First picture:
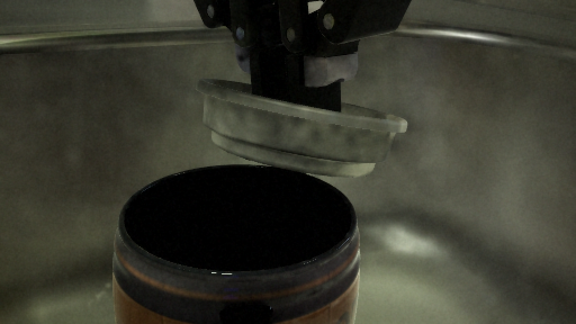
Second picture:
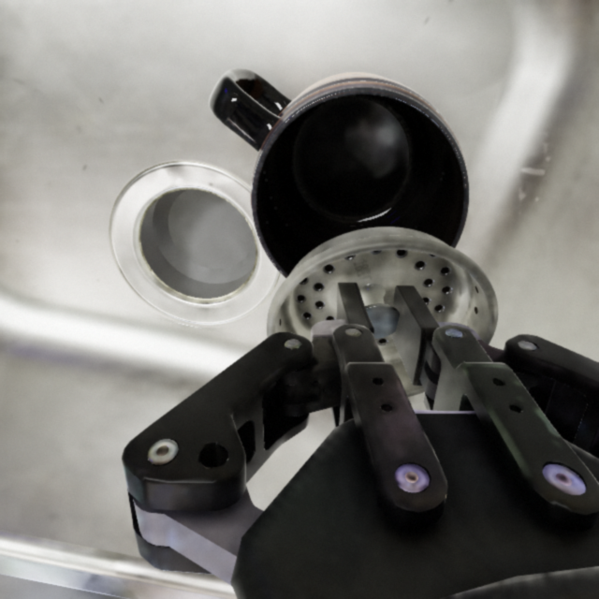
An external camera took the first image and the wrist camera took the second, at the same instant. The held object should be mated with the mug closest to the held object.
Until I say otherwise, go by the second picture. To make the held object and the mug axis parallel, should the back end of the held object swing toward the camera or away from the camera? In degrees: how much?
Toward, 15.2 degrees

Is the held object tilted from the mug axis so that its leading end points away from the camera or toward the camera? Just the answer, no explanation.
Toward

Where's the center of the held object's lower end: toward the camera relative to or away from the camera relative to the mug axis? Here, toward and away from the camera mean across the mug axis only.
Away

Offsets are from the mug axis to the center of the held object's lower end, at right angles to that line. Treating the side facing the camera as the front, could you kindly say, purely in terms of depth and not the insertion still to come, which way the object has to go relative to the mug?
Toward the front
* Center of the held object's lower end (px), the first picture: (291, 158)
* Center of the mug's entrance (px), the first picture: (239, 209)
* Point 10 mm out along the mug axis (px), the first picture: (240, 183)
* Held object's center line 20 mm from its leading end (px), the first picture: (301, 108)
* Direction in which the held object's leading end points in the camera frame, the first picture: [-0.20, 0.97, 0.16]
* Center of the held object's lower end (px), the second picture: (372, 292)
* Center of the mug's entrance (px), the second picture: (358, 209)
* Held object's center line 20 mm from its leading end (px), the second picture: (378, 329)
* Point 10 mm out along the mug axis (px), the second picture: (360, 217)
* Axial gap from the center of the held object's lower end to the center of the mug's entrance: 10.2 mm
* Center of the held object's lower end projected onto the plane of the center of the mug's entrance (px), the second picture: (370, 281)
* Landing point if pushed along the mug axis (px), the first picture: (290, 181)

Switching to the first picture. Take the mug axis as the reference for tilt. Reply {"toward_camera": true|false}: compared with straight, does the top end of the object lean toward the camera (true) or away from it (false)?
{"toward_camera": false}

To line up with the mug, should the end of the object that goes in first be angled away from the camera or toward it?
away
